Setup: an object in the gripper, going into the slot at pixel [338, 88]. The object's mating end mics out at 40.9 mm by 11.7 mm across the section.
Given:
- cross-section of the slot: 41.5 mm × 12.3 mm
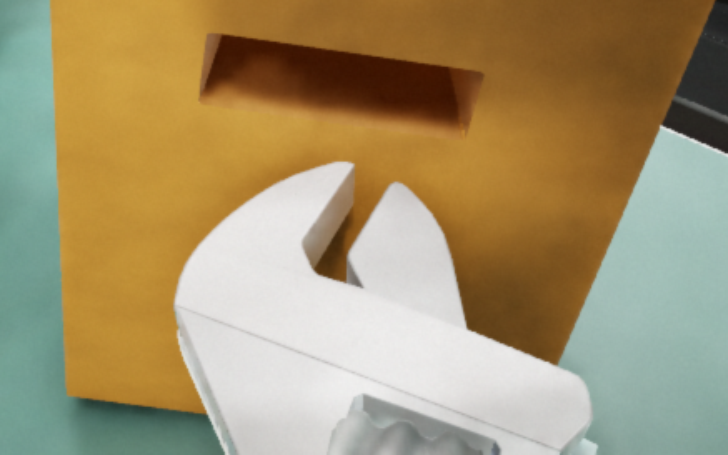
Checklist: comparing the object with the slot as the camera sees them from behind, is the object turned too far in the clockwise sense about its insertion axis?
No
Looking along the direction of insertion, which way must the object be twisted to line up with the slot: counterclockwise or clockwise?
clockwise
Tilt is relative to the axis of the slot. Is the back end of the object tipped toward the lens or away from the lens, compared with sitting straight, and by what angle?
Away from the lens, 13°
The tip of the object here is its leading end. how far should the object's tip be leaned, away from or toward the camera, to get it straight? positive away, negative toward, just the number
+13°
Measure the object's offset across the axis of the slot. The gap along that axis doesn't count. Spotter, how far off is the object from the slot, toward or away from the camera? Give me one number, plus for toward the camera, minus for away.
-15.3 mm
